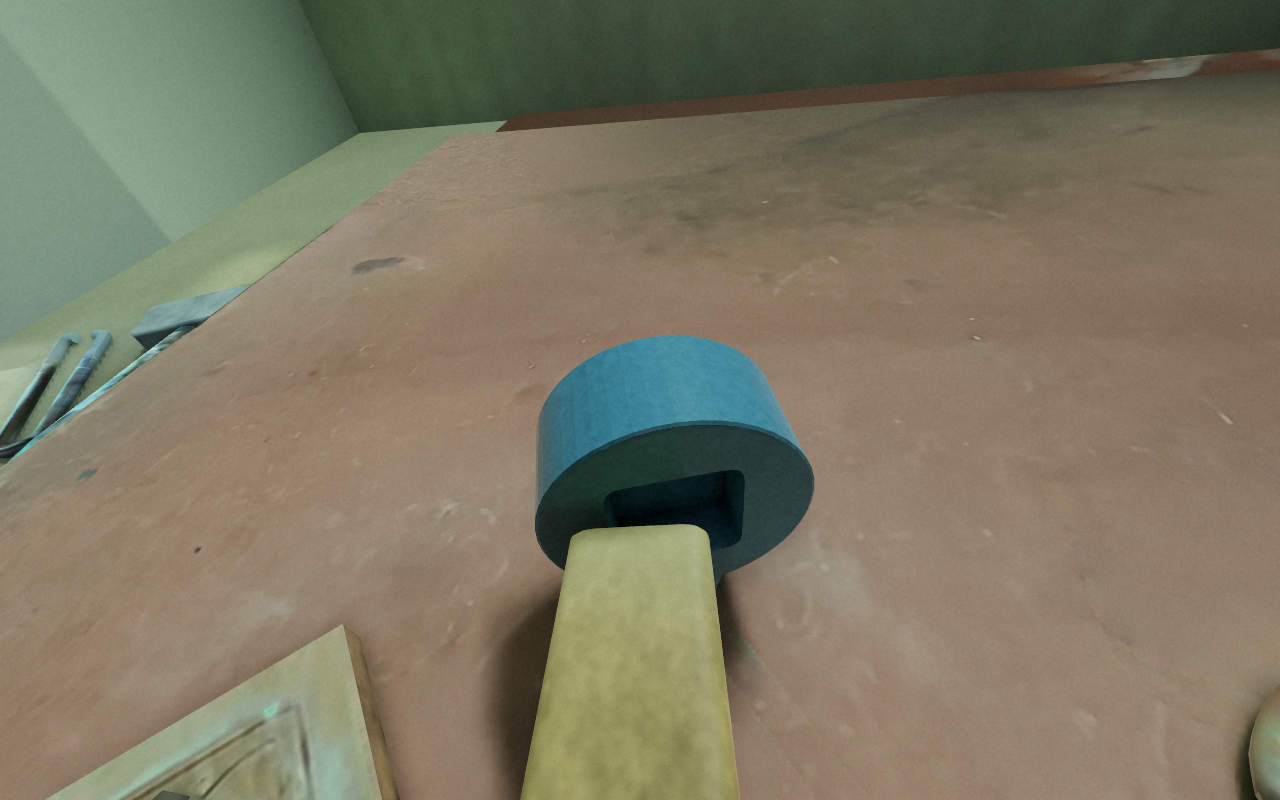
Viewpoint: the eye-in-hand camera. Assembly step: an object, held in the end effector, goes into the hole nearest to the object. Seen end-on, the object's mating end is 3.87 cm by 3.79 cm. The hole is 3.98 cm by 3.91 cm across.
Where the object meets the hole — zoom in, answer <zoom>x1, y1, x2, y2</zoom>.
<zoom>440, 350, 890, 800</zoom>
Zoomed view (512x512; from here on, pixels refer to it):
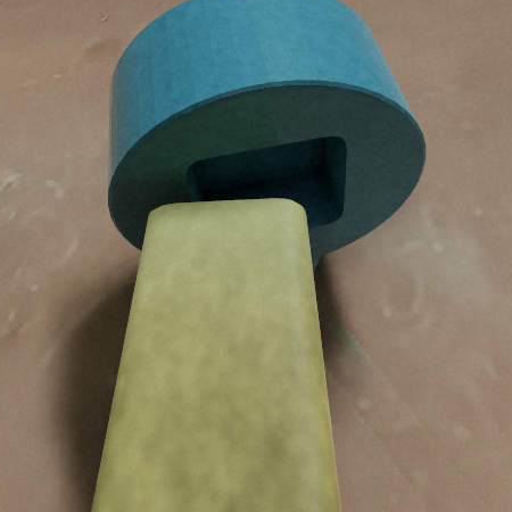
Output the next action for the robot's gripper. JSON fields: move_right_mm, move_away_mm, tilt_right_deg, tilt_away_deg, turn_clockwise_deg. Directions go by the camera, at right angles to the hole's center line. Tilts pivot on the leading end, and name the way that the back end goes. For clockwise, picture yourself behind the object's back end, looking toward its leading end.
{"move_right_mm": 11.3, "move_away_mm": -4.5, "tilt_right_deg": 9, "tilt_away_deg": 4, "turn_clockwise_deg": 1}
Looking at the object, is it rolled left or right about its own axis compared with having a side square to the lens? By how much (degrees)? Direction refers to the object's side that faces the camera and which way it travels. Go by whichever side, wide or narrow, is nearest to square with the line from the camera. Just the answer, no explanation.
Left, 8 degrees
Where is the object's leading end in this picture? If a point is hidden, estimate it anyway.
(233, 240)
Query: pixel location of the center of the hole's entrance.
(270, 195)
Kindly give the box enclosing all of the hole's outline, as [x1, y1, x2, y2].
[181, 132, 347, 247]
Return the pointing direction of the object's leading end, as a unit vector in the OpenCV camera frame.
[0.03, -0.65, 0.76]
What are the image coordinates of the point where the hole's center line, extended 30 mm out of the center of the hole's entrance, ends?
(297, 312)
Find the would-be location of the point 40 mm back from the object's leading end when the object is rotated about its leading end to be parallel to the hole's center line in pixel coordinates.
(262, 422)
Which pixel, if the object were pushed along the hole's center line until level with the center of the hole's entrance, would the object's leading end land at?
(229, 213)
